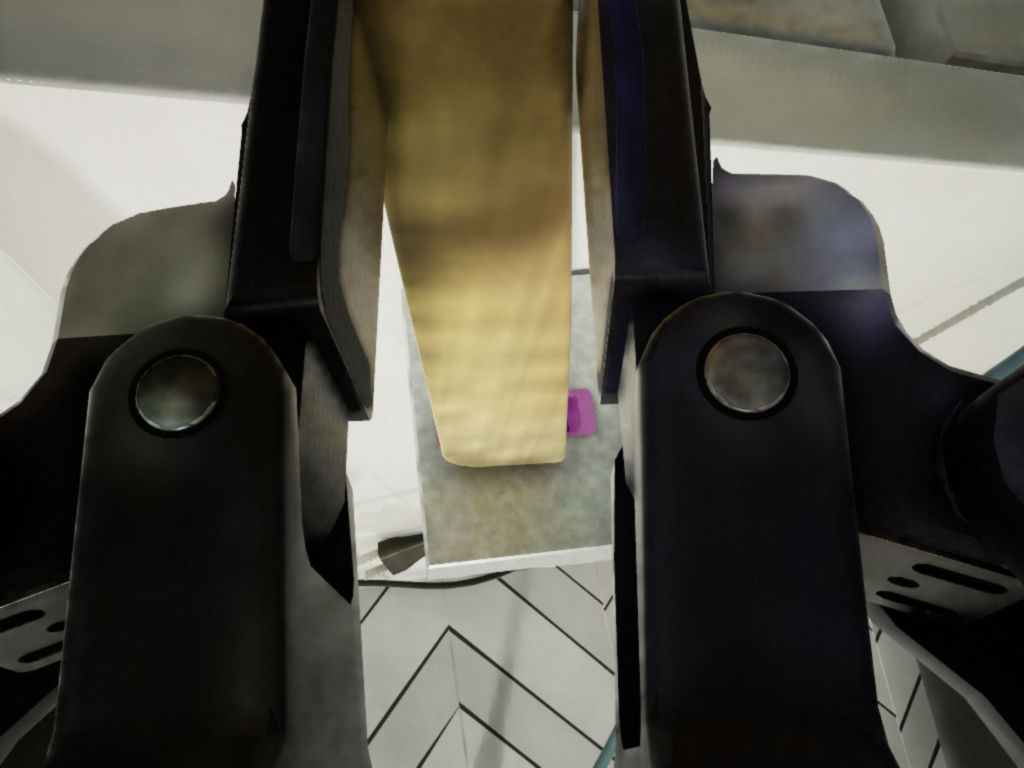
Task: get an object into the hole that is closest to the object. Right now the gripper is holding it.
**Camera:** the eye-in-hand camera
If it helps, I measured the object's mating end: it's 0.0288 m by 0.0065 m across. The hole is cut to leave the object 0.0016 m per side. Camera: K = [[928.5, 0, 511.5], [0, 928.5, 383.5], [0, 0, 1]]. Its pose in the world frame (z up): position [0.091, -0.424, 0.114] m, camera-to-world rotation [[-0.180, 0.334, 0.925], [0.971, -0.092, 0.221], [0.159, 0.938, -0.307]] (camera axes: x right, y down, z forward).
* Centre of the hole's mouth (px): (515, 418)
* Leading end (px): (503, 454)
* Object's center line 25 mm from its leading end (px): (502, 424)
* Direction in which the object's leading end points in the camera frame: [0.00, 0.33, 0.94]

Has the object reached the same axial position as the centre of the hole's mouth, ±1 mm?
Yes
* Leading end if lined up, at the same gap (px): (516, 417)
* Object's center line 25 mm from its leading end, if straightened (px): (512, 425)
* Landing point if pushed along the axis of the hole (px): (502, 455)

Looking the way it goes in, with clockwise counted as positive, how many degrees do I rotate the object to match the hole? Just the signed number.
-5

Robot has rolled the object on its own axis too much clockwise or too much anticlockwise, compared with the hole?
clockwise

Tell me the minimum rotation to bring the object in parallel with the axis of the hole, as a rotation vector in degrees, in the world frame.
[0, 1, -5]

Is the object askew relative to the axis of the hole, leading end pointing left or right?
Right

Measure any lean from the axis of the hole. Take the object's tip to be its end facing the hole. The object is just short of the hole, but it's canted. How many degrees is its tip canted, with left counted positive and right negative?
-5°

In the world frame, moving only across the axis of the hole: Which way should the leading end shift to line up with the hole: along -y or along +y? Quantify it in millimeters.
4.6 mm +y

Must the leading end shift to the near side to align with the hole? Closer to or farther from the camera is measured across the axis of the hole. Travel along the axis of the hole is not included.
No

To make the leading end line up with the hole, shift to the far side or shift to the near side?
Far side
